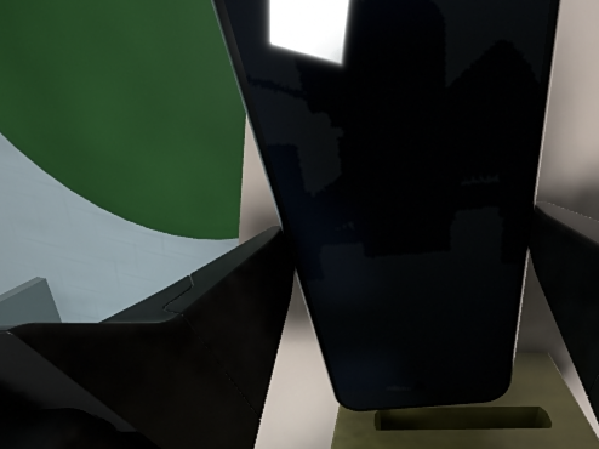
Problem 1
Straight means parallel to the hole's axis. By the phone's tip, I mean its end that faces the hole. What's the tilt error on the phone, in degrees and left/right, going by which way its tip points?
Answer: 5° right
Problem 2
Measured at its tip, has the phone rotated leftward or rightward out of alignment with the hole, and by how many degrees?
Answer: Rightward, 5°
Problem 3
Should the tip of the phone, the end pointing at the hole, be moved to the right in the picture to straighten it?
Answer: No
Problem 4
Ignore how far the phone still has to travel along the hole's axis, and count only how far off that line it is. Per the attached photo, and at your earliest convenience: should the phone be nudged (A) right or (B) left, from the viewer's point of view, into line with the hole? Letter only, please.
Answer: A
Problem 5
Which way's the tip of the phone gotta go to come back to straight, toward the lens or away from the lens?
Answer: Toward
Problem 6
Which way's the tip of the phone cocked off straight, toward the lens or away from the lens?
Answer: Away
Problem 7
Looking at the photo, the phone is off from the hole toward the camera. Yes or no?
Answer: Yes
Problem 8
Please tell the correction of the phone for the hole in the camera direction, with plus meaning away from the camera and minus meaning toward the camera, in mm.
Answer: +3.2 mm
